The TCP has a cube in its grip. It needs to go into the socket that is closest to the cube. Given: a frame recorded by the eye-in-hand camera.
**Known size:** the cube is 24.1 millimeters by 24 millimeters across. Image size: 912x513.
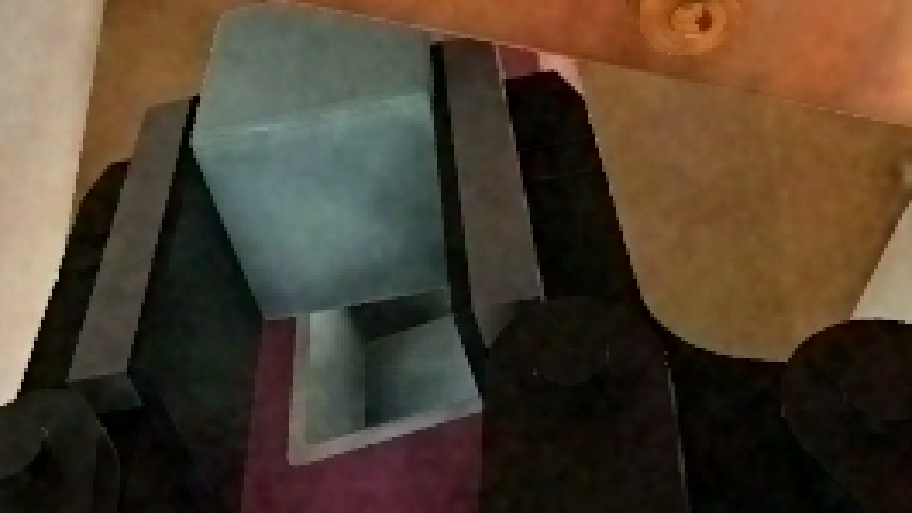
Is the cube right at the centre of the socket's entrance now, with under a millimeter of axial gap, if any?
no
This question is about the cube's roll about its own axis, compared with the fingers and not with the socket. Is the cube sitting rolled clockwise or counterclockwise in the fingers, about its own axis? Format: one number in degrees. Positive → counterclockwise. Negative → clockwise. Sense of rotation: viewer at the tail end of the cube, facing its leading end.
0
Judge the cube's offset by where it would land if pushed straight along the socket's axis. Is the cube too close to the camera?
No.
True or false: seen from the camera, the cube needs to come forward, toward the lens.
True
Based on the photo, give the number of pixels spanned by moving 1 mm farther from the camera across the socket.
6.6
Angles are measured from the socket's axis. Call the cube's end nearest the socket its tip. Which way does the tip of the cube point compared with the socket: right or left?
Left
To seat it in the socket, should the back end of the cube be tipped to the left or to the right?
left
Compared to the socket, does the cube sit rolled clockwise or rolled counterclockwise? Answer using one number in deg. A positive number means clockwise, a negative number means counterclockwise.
0
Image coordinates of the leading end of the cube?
(374, 224)
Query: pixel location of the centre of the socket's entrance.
(415, 312)
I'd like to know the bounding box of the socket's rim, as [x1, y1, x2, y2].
[303, 193, 543, 448]
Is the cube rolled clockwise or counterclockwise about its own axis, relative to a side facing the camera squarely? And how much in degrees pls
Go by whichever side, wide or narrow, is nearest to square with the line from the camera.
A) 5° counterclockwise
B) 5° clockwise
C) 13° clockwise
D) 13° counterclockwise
C
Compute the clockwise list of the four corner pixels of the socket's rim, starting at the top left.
(313, 261), (512, 193), (543, 375), (303, 448)
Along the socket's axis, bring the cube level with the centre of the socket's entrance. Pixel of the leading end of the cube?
(401, 269)
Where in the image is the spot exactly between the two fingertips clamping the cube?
(343, 177)
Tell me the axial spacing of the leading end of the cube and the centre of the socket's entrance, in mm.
7.2
